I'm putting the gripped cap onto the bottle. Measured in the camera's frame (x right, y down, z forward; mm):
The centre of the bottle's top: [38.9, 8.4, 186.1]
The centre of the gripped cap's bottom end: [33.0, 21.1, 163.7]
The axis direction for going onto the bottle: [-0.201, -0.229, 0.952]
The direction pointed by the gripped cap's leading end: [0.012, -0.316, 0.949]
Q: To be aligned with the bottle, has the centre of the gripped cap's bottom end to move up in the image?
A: Yes
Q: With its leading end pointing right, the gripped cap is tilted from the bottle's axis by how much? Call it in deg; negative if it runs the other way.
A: +12
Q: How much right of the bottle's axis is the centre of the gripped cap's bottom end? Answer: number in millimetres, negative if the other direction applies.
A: -11
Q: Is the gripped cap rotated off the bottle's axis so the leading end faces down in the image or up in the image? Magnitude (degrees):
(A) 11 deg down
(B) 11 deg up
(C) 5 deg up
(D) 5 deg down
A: C
